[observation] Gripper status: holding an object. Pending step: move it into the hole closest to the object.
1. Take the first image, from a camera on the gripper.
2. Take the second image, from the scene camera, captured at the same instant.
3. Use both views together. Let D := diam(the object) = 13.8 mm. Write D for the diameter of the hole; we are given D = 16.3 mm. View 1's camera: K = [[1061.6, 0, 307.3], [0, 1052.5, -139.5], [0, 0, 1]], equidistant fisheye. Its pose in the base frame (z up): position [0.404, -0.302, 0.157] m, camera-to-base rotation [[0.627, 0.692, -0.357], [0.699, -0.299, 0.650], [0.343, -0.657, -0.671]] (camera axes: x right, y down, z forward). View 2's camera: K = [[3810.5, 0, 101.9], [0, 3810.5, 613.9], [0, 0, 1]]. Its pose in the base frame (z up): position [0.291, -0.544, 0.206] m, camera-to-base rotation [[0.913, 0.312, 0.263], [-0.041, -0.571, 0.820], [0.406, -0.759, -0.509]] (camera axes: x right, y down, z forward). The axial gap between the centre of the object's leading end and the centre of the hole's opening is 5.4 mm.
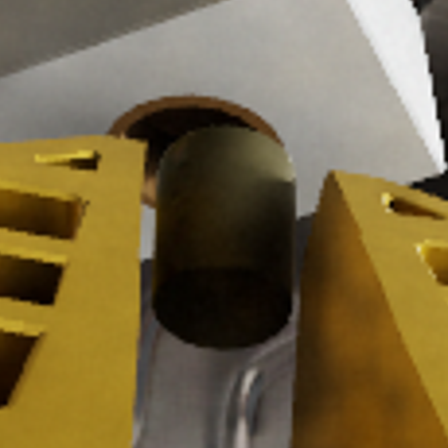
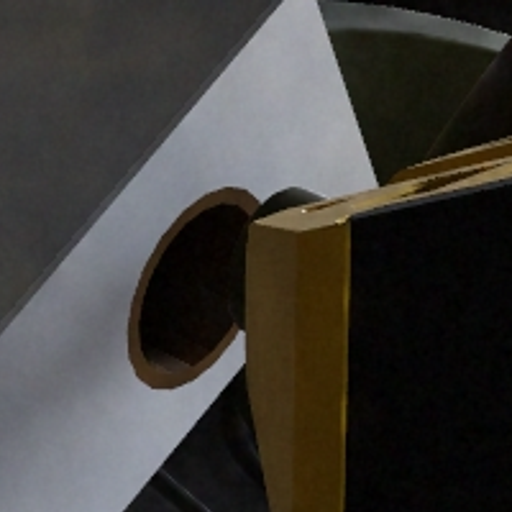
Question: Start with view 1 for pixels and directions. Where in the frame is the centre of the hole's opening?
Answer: (194, 159)

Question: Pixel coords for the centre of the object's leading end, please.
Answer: (226, 175)

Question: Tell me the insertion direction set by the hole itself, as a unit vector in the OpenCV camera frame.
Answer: [-0.03, -0.52, 0.85]

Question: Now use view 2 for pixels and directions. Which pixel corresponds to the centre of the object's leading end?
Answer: (274, 260)

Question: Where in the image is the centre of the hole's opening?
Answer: (198, 289)

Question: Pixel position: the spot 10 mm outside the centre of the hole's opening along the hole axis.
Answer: (285, 332)

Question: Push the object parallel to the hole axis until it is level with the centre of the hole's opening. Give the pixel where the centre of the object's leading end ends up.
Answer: (226, 238)

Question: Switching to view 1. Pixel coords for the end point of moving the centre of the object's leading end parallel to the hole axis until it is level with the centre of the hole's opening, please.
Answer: (228, 136)

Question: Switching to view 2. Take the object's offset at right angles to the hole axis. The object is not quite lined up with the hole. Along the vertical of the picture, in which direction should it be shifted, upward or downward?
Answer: Downward

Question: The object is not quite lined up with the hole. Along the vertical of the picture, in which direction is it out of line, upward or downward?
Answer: Upward

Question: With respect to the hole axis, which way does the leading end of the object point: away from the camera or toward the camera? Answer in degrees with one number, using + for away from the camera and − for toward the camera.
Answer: 3

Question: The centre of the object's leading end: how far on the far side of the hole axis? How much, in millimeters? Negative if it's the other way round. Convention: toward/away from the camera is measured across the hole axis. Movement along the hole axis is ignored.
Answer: 0.5

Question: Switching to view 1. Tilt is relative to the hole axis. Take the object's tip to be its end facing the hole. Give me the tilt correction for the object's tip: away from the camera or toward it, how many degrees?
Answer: Toward the camera, 5°

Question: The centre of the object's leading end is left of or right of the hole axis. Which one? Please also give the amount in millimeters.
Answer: Right, 3.4 mm

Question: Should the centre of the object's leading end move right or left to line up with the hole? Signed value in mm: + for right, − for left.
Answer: -3.4
